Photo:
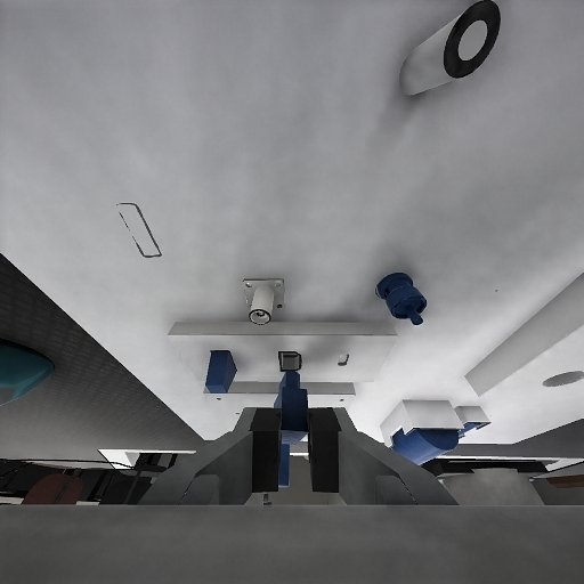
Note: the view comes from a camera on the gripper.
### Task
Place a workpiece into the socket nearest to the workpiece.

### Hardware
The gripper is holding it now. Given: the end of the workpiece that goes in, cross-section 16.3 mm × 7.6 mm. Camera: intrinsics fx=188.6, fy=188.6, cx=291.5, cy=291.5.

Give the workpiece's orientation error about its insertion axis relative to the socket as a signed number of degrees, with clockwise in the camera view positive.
14.8°
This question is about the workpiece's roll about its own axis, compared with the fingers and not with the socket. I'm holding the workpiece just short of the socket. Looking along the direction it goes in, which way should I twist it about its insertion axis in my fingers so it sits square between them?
Counterclockwise
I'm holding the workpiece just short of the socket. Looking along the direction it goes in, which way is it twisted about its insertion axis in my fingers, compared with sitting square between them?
Clockwise
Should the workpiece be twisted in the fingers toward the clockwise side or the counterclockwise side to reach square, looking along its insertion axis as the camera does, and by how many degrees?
the counterclockwise side, 14.3 degrees
